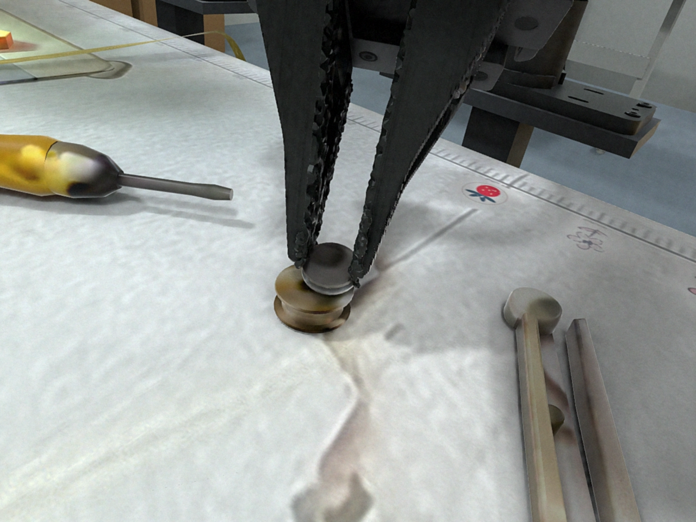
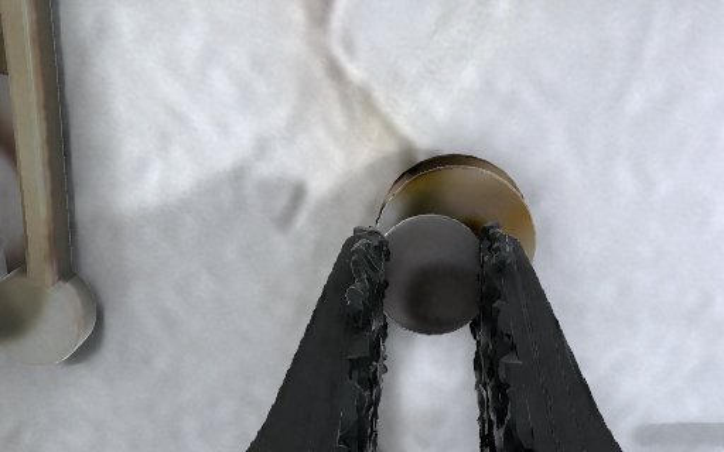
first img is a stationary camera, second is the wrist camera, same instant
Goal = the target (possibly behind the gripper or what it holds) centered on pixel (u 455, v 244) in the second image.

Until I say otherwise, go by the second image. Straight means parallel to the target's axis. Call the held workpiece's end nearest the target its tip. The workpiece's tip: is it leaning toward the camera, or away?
away

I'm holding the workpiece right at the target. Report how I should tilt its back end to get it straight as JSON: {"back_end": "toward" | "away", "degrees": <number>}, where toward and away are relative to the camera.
{"back_end": "away", "degrees": 14.3}

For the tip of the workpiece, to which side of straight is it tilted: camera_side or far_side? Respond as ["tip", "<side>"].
["tip", "far_side"]

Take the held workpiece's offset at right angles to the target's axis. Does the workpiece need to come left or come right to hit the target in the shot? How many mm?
Right, 4.0 mm

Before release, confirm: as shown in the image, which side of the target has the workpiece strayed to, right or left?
Left

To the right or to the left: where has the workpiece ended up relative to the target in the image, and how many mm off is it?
To the left, 4.0 mm

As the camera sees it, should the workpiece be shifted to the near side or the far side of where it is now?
the near side

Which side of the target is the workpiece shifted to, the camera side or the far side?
The far side, 2.7 mm.

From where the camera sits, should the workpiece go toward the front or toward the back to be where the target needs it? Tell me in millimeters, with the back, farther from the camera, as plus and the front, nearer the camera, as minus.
-2.7 mm
